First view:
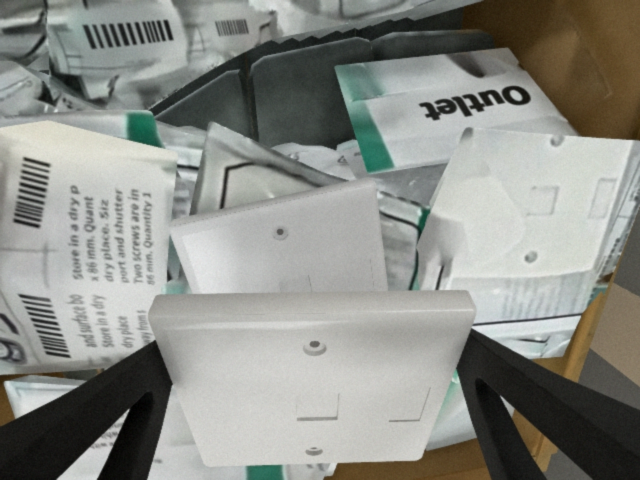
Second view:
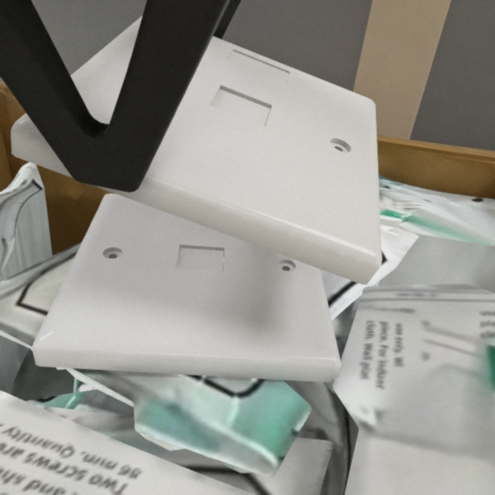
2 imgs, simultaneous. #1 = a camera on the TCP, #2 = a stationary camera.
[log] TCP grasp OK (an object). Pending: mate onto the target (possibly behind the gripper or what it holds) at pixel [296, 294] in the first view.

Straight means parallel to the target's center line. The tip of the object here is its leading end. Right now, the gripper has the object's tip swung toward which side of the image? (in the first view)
Right

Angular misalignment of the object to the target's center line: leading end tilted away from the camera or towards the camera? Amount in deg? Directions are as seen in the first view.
Towards, 13°

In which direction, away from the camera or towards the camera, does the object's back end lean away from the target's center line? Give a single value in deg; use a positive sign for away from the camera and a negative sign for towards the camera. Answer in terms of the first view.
13

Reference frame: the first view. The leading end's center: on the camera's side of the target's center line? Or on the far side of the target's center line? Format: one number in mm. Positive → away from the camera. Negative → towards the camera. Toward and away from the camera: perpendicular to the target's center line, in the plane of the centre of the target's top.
8

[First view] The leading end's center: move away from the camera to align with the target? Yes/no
No

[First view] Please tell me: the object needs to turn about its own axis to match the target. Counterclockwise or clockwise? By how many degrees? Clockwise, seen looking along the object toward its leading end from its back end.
Counterclockwise, 10°

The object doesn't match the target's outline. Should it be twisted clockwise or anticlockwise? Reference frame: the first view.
anticlockwise

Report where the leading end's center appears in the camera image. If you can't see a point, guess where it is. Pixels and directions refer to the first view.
[313, 383]

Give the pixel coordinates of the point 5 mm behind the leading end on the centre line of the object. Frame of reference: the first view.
[314, 396]

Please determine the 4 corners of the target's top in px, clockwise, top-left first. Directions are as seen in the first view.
[171, 229], [375, 183], [395, 344], [230, 387]

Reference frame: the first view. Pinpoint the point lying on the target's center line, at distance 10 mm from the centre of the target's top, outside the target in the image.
[299, 305]

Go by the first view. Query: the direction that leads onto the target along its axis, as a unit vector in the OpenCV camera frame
[-0.16, -0.38, 0.91]

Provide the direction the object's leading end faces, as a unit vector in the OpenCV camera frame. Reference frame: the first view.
[-0.03, -0.59, 0.80]

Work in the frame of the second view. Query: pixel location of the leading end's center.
[232, 132]

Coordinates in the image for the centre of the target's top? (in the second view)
[200, 256]

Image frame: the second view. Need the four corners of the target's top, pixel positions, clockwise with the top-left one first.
[106, 191], [305, 205], [338, 352], [35, 336]

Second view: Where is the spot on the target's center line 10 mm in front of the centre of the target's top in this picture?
[201, 233]

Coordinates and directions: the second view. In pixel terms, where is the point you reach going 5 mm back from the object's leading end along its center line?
[237, 118]

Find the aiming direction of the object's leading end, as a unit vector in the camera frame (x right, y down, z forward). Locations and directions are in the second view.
[-0.30, 0.68, 0.67]

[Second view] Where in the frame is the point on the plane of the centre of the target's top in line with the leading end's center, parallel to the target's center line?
[223, 259]

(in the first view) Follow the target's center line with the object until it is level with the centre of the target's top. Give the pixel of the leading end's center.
[298, 309]

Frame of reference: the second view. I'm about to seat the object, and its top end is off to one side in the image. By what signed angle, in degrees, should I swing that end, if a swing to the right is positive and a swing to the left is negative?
-12°

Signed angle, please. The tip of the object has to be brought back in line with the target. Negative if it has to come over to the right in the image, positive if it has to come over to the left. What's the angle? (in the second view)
-12°
